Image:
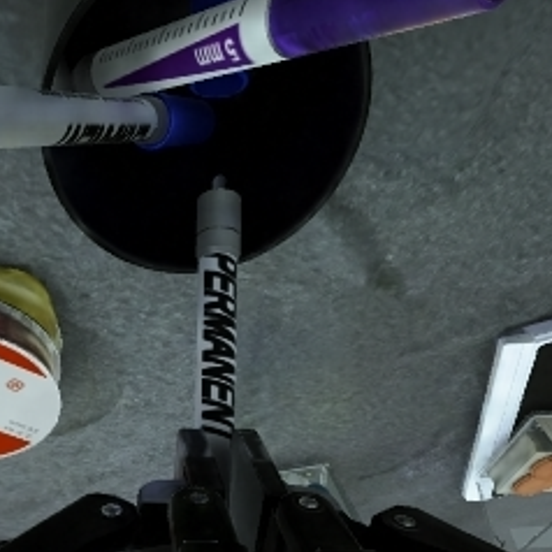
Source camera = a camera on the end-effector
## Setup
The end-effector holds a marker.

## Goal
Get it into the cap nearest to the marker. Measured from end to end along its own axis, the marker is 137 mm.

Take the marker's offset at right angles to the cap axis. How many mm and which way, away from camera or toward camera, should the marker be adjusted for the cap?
5.1 mm toward the camera.
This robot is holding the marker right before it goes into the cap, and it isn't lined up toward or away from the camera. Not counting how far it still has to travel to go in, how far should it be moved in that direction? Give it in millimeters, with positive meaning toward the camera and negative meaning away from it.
+5.1 mm
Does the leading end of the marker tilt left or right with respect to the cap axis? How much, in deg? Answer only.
Right, 1°
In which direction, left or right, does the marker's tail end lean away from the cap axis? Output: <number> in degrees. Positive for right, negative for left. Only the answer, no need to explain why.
-1
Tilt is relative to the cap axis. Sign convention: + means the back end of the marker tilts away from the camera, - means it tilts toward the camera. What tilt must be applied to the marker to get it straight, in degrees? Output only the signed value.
+12
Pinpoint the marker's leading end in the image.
(219, 175)
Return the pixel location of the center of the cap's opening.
(218, 84)
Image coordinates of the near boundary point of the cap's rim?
(218, 70)
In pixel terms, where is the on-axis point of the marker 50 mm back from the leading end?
(216, 338)
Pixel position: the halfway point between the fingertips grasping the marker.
(215, 461)
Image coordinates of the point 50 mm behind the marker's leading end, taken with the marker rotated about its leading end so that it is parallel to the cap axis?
(219, 345)
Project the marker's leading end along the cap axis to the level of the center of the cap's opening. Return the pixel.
(219, 92)
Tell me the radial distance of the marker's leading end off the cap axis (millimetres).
5.1 mm
